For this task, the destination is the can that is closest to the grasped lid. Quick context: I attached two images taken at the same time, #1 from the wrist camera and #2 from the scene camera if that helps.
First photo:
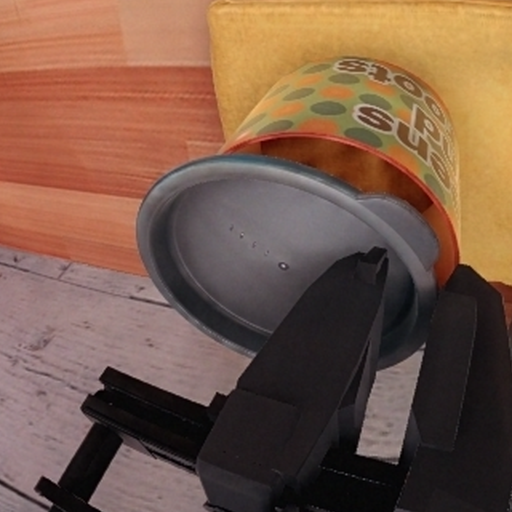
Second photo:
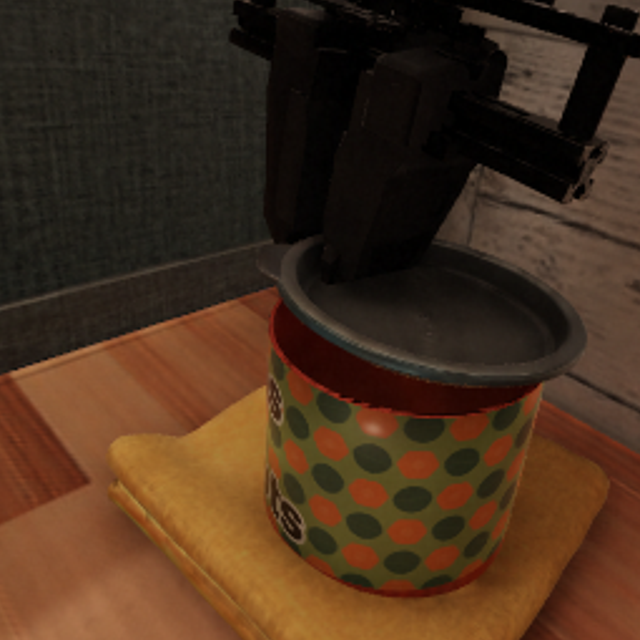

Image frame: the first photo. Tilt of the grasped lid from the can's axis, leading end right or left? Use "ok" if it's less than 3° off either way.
ok

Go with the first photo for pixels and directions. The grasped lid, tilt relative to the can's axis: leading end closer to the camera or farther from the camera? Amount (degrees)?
Closer, 6°

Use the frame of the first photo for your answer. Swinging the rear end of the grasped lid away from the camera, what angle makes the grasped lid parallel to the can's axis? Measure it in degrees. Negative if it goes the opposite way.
-6
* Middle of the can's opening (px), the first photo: [315, 260]
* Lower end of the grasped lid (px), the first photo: [286, 269]
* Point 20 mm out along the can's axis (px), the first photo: [292, 327]
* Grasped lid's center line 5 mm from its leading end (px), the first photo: [279, 286]
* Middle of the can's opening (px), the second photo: [410, 326]
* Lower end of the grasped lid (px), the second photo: [426, 316]
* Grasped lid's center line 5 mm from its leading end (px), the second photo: [431, 295]
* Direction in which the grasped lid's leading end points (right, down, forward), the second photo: [-0.20, 0.90, 0.40]
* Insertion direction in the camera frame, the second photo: [-0.10, 0.89, 0.44]
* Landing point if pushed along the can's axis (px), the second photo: [422, 338]
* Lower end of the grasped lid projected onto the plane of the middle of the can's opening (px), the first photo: [293, 252]
